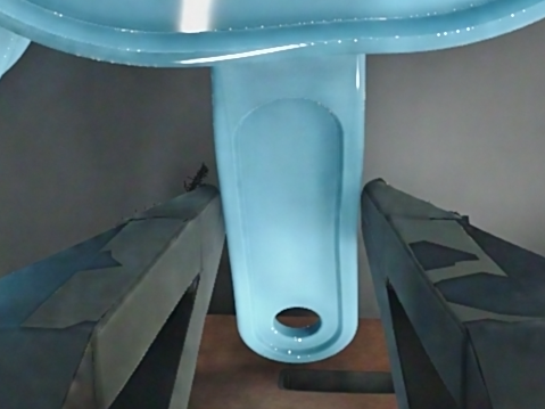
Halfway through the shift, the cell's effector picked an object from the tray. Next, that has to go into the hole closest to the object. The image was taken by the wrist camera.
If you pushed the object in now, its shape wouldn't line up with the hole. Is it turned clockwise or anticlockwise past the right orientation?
It's turned anticlockwise past it.
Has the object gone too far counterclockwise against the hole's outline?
Yes
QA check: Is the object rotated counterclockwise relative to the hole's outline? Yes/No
Yes
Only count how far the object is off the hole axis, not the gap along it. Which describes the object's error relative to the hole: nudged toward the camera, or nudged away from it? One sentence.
It's nudged away from the camera.
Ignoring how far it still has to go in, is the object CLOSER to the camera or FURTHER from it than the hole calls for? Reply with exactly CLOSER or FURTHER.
FURTHER
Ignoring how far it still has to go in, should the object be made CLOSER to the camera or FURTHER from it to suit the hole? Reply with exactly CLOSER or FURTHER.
CLOSER
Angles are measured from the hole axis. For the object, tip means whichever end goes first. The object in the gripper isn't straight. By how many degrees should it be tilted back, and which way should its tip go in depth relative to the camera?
19.8°, tip toward the camera
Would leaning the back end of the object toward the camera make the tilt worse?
Yes
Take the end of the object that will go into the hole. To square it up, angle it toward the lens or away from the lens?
Toward the lens
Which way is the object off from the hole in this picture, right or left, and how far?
Left, 11 mm
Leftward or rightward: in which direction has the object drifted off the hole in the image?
Leftward
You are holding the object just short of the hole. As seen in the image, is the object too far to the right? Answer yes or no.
No
